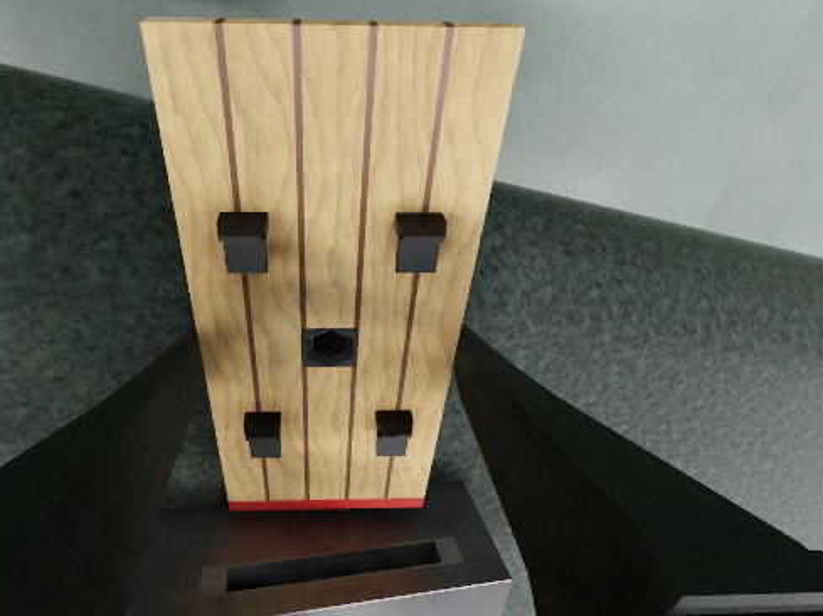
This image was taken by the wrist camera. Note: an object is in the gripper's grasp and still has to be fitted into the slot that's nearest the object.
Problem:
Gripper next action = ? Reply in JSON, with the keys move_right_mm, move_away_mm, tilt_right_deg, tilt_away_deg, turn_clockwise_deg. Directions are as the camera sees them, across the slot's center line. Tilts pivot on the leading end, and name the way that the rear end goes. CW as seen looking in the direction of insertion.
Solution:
{"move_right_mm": 7.3, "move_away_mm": -18.5, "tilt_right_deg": 3, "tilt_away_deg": 12, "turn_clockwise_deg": -9}
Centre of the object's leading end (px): (326, 502)
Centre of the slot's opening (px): (337, 565)
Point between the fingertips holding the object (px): (329, 334)
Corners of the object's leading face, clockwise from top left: (232, 497), (419, 494), (421, 507), (230, 511)
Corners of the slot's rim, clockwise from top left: (226, 567), (434, 541), (442, 562), (226, 592)
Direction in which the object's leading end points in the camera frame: [-0.02, 0.85, 0.52]
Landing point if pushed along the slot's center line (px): (325, 513)
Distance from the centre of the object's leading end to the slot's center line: 1.99 cm
